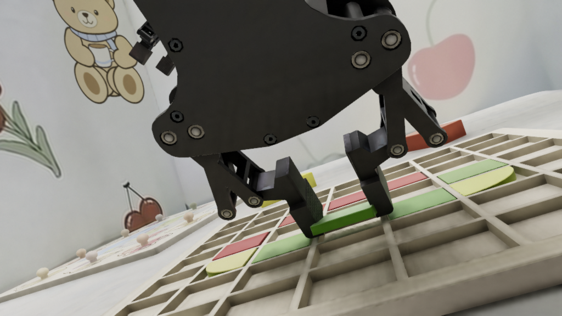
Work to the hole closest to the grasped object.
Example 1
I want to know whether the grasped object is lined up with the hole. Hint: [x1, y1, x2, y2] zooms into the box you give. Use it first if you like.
[290, 170, 430, 310]
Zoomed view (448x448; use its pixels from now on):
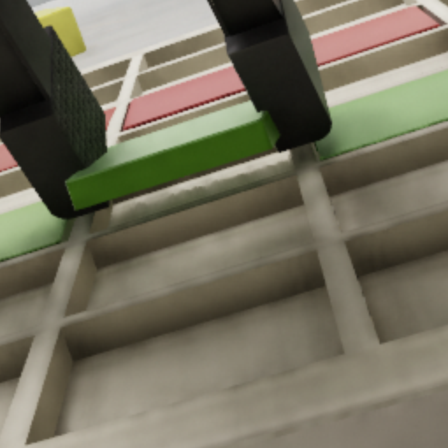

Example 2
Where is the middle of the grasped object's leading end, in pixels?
[187, 161]

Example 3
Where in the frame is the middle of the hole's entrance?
[191, 175]

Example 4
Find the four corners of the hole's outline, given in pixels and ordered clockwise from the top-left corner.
[104, 181], [283, 123], [295, 169], [87, 235]

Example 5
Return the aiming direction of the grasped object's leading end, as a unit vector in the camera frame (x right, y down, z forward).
[0.34, 0.94, -0.07]

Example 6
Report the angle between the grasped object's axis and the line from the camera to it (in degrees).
83 degrees

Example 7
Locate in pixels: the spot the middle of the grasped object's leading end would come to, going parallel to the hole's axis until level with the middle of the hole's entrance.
[194, 180]

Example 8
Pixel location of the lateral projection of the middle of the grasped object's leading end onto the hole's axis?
[184, 157]

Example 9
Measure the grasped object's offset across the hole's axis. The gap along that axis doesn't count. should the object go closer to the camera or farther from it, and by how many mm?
farther from the camera, 3.1 mm

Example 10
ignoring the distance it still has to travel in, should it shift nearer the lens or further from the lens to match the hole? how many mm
further from the lens, 3.1 mm

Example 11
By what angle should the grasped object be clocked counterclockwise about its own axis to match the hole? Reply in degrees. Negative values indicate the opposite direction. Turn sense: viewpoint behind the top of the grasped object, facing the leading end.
7

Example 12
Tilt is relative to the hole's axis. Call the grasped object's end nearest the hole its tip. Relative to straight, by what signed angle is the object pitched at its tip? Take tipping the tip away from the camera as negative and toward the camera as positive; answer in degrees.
+6°

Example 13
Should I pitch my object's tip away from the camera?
Yes.

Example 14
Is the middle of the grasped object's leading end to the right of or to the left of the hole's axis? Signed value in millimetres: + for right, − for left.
0.2

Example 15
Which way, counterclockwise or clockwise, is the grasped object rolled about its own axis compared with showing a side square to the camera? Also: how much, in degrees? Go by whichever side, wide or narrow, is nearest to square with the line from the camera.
Clockwise, 12 degrees
